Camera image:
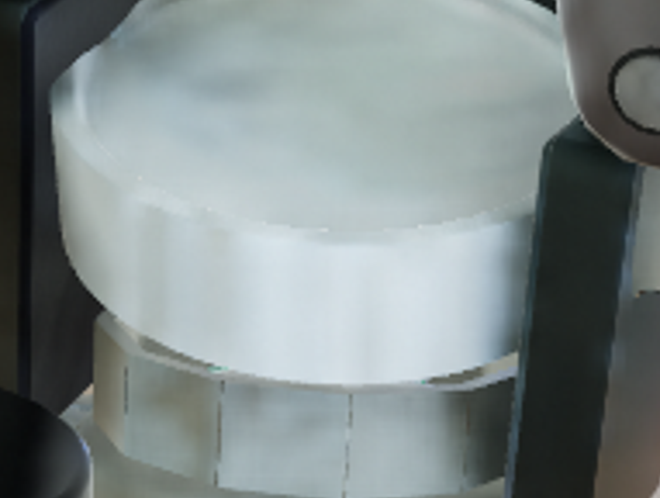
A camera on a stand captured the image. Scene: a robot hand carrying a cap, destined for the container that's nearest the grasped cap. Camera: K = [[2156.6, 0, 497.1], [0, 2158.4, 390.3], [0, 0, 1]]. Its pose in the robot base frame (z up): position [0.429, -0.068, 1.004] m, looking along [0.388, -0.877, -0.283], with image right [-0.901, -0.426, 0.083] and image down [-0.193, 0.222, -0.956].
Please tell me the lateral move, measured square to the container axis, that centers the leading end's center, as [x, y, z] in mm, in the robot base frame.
[2.4, -3.7, 0.0]
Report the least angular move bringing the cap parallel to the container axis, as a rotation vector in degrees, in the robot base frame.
[19, 8, 0]
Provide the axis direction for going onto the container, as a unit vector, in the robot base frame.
[0.00, 0.00, -1.00]
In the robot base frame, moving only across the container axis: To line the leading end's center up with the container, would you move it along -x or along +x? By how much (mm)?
+x, 2 mm
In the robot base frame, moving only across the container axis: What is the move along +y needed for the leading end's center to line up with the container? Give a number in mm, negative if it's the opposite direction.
-4
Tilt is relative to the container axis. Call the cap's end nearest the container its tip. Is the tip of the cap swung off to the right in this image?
Yes.
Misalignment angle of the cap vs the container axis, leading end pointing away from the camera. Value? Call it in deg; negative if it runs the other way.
21
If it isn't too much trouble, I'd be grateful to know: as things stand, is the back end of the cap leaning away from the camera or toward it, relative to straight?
Toward
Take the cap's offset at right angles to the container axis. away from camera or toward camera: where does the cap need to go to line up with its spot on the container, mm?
away from camera, 4 mm
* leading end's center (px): [339, 220]
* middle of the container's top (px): [328, 327]
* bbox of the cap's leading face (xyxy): [61, 82, 612, 386]
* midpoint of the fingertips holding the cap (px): [316, 440]
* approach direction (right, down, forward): [-0.08, 0.96, 0.28]
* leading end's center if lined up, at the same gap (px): [336, 207]
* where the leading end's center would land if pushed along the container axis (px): [331, 342]
